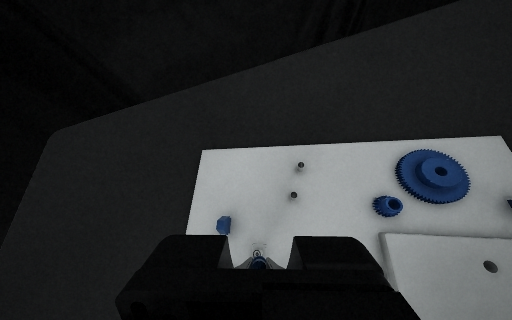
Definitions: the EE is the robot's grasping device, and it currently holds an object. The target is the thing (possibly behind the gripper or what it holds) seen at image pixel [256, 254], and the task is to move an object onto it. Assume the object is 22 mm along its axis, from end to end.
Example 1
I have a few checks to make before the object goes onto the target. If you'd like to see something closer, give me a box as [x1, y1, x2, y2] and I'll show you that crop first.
[230, 220, 330, 320]
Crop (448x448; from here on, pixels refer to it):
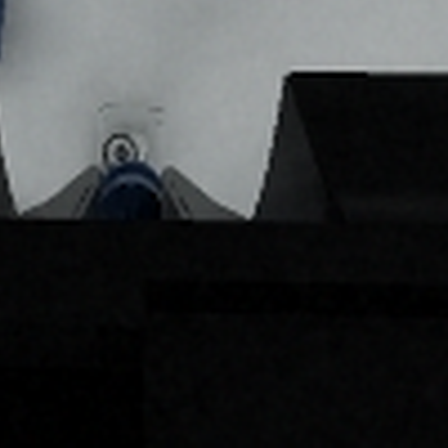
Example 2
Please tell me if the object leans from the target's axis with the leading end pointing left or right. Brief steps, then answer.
Leading end at (131, 197)
10 mm back along its center line: (131, 213)
If it were straight, that would be at (122, 207)
The difference has a component of 8.4 px right
At about 4.99 px/mm, that's 8.4 / 4.99 = 1.7 mm
Its back end leans asin(1.7 / 10) = 10° that way, so its leading end points left
So: Left
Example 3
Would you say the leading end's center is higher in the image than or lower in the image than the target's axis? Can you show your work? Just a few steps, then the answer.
Leading end at (131, 197), target at (120, 154)
Gap along the axis ≈ 21.8 mm
Pushed straight on, it lands at (147, 179)
Its miss has a component of 25.0 px down in the image
Scale that way ≈ 4.84 px/mm
Offset = 25.0 / 4.84 = 5.2 mm
So: Lower
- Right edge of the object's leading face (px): (166, 197)
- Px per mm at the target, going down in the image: 4.8
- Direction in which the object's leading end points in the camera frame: [0.03, 0.31, 0.95]
